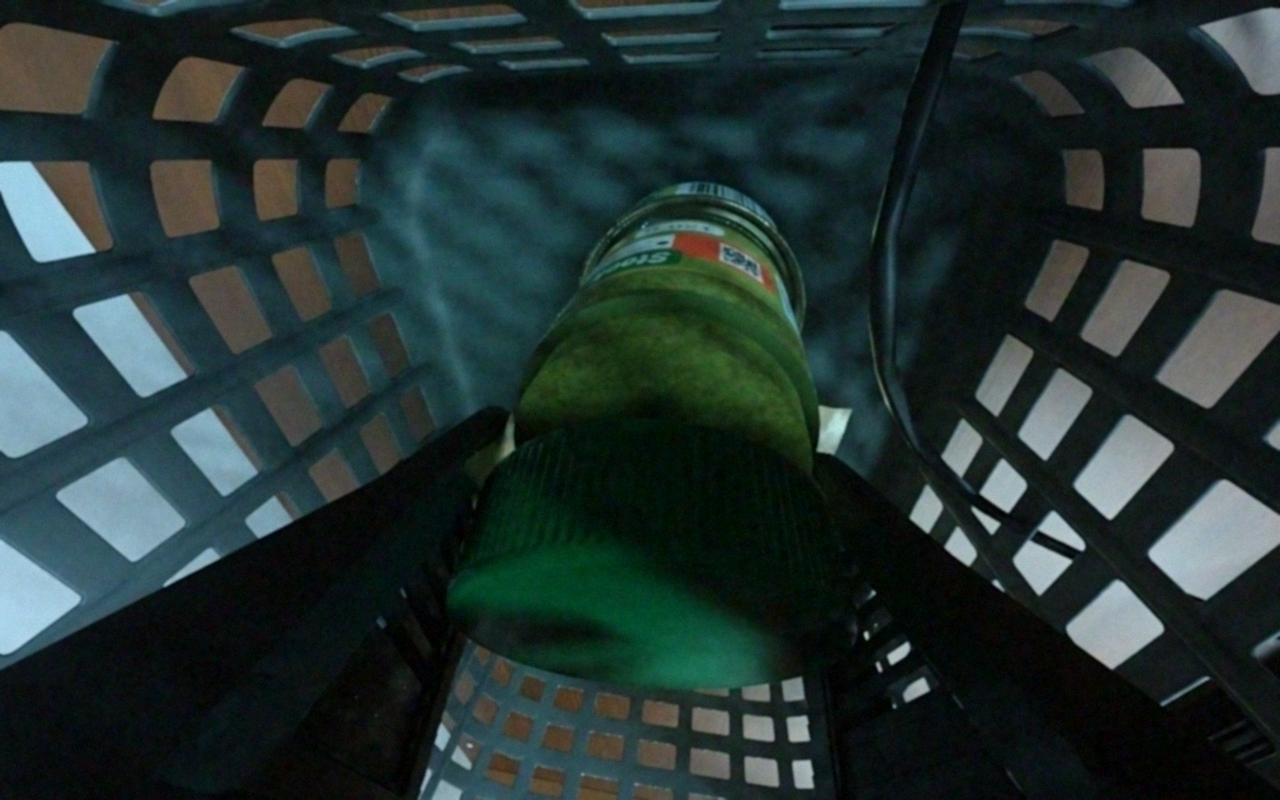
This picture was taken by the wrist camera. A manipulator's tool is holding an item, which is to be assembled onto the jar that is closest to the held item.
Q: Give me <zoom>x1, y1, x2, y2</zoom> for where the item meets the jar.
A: <zoom>310, 150, 850, 690</zoom>
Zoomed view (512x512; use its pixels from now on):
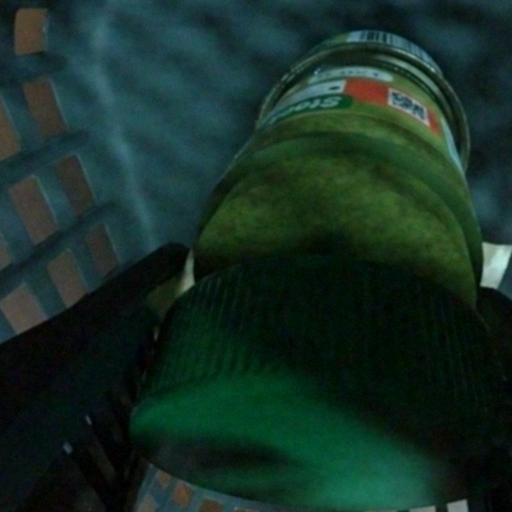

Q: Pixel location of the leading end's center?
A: (323, 360)

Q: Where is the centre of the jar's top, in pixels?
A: (327, 304)

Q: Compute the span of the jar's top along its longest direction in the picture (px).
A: 289 px

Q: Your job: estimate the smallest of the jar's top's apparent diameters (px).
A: 211 px

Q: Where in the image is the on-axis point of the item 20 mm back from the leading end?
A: (318, 467)

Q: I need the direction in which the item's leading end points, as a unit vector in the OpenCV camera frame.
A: [0.07, -0.71, 0.70]

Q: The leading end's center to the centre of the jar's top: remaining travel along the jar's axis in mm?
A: 7 mm

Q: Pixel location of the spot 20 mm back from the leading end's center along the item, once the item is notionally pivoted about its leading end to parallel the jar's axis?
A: (308, 457)

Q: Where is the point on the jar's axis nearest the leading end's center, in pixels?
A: (322, 329)

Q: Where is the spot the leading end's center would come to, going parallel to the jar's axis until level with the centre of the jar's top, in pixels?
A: (327, 335)

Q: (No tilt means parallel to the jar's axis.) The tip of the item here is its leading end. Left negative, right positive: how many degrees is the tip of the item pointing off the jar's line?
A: -5.6°

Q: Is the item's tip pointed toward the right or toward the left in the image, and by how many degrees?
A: Toward the left, 5.6°

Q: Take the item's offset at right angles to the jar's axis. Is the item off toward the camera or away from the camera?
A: away from the camera

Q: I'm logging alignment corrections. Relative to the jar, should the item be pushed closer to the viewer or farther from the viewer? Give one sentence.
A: It should be pushed closer to the viewer.

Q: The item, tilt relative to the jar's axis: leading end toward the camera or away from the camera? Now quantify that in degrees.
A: Toward, 9.8°

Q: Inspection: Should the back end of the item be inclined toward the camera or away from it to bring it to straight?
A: The back end should be inclined 9.8° toward the camera.

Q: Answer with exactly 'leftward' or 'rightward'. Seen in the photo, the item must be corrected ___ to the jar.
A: leftward
